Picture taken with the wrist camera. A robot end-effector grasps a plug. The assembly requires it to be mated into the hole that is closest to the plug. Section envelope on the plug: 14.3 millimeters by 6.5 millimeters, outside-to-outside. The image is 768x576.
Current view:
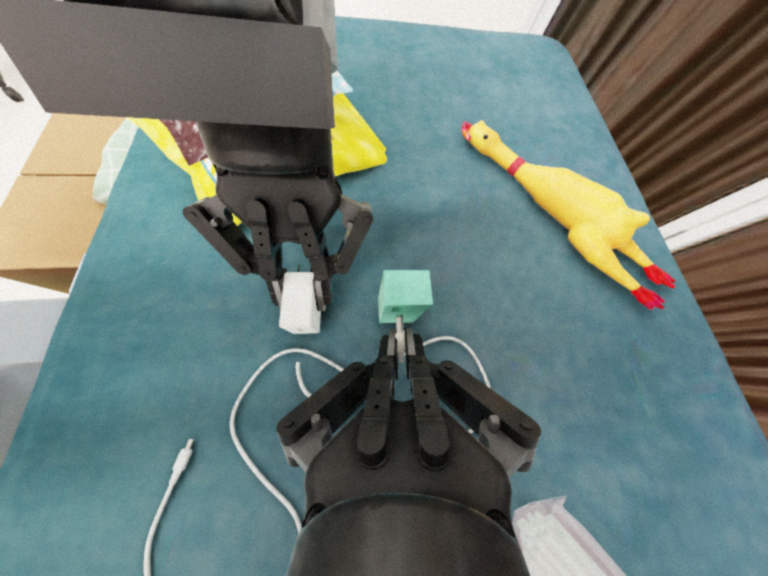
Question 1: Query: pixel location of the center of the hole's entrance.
[397, 309]
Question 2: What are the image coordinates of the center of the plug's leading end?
[399, 316]
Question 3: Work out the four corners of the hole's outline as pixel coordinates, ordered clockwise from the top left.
[393, 307], [403, 307], [400, 311], [390, 311]
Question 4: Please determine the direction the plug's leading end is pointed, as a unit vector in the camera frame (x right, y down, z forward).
[-0.04, -1.00, -0.03]
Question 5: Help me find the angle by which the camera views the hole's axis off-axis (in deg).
77
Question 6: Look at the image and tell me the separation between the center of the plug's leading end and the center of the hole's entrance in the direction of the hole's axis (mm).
6.2
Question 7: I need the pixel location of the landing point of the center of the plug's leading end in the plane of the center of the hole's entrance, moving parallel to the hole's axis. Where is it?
[399, 308]
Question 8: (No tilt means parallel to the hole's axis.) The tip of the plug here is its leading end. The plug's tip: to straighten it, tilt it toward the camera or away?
Away, by 20°.
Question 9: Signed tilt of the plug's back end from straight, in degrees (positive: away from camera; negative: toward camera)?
+20°
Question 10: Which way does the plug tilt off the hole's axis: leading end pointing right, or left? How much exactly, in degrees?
1° right
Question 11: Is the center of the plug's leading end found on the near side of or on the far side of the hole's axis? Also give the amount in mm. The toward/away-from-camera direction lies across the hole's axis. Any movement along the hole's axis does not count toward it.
Can't tell exactly from this view: probably between 13.0 mm to the near side and 3.0 mm to the far side. I'd look again from closer, or from another side.
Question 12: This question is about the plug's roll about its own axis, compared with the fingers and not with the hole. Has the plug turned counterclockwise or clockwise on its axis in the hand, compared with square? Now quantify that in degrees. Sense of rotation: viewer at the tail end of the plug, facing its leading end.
7° counterclockwise
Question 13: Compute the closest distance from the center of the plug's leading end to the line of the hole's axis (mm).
2.8
